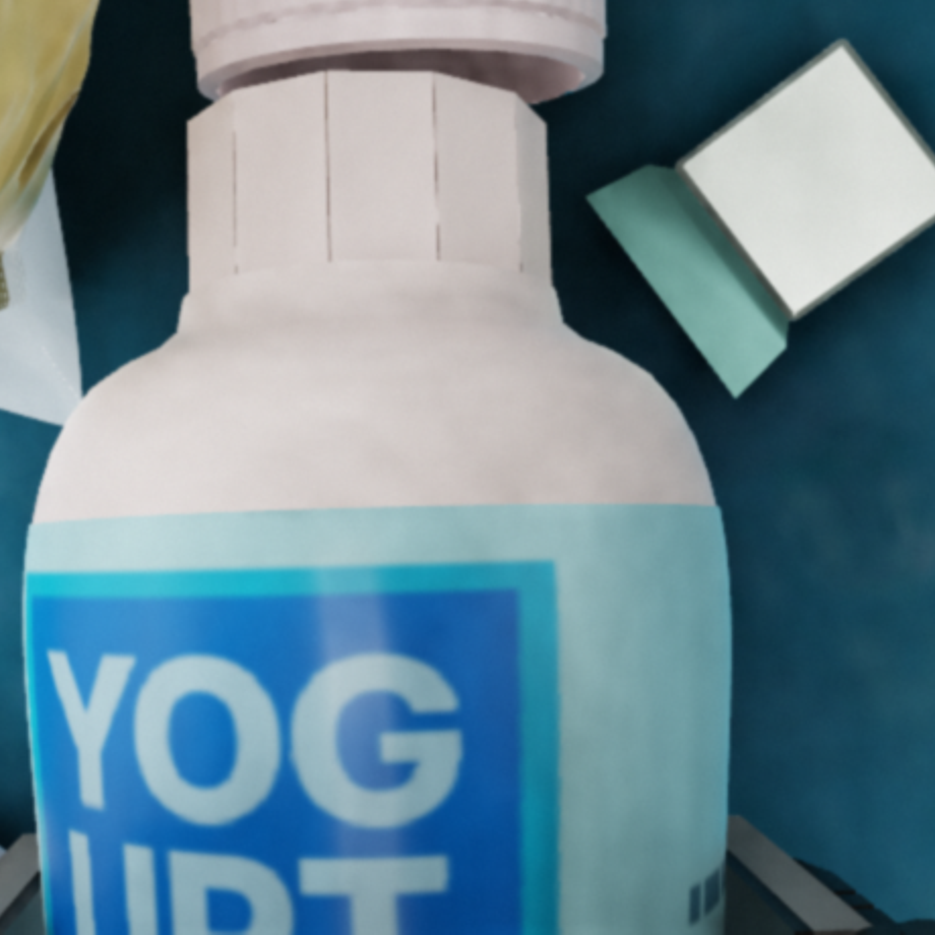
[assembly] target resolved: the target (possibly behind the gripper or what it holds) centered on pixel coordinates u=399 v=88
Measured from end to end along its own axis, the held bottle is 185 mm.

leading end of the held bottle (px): [365, 138]
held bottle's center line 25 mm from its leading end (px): [371, 383]
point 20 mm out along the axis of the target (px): [406, 284]
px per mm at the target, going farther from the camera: 1.8
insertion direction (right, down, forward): [-0.04, -0.99, -0.11]
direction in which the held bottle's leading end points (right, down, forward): [-0.03, -1.00, 0.09]
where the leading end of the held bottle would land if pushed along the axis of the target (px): [363, 84]
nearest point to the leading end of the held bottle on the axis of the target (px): [401, 140]
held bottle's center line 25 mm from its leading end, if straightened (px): [374, 385]
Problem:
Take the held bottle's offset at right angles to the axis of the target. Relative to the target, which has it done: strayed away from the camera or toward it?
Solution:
toward
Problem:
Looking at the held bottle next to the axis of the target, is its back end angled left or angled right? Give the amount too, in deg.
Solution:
1° left
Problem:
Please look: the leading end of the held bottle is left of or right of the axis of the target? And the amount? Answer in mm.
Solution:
4 mm left
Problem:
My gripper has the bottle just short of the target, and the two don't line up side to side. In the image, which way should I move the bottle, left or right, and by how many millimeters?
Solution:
Right, 4 mm
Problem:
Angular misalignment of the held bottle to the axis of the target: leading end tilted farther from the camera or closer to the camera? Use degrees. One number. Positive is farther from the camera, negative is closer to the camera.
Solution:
11
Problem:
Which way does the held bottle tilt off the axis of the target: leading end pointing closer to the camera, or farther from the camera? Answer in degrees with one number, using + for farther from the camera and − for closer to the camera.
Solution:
11
